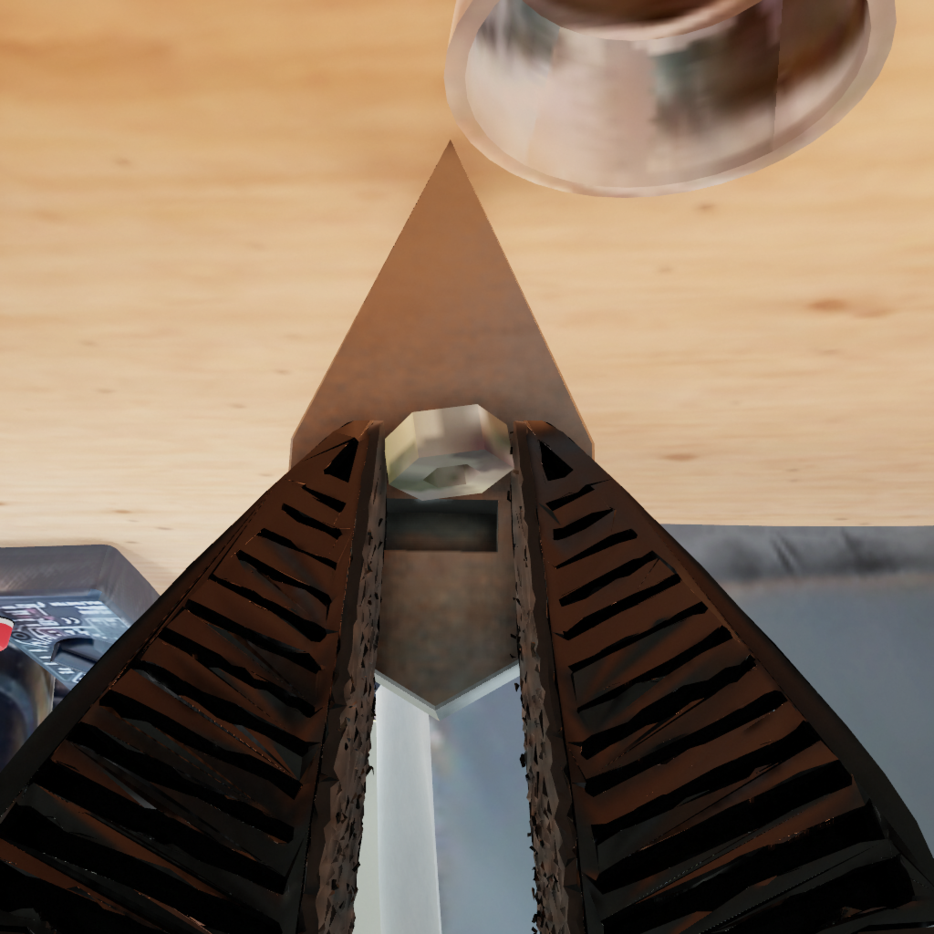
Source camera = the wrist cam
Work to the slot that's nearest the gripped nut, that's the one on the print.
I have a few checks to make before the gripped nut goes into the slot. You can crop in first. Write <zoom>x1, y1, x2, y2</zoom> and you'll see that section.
<zoom>280, 350, 550, 620</zoom>
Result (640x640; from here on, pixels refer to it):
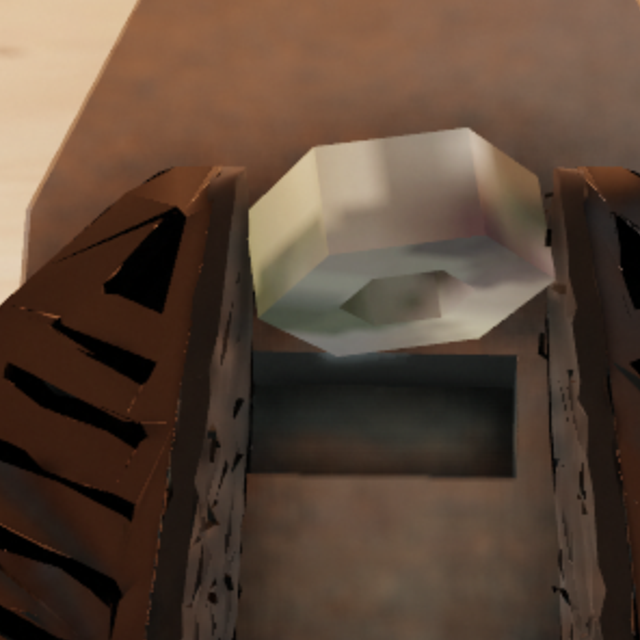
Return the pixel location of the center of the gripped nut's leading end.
(400, 297)
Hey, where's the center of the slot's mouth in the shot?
(379, 414)
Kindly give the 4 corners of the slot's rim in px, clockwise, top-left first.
(244, 350), (517, 355), (516, 478), (239, 473)
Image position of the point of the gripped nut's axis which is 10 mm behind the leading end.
(399, 203)
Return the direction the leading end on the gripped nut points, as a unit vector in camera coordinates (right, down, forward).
[-0.01, 0.40, 0.92]
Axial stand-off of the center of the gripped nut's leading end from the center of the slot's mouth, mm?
Can't tell exactly from nearly end-on: roughly 11 to 25 mm. A look from the side would settle it.
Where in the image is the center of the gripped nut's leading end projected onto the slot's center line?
(365, 293)
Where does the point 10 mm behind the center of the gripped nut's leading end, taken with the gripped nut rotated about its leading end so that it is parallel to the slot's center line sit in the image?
(395, 225)
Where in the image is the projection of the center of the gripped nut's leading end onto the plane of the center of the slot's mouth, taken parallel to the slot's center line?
(408, 417)
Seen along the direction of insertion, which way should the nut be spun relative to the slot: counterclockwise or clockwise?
It should be spun clockwise.
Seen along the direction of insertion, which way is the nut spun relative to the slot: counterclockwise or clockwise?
It's spun counterclockwise.
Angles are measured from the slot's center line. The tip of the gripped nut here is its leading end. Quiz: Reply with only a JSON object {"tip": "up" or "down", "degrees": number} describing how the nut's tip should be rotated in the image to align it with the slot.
{"tip": "up", "degrees": 6}
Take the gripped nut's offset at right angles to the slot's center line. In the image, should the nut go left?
Yes
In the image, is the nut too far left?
No
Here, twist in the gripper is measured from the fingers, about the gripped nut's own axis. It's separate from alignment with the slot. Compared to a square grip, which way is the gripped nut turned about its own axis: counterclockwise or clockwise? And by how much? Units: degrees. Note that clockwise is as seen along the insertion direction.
8° counterclockwise
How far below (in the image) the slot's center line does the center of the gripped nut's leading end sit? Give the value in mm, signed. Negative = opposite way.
0.2
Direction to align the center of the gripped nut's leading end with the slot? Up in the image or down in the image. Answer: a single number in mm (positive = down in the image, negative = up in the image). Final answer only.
-0.2
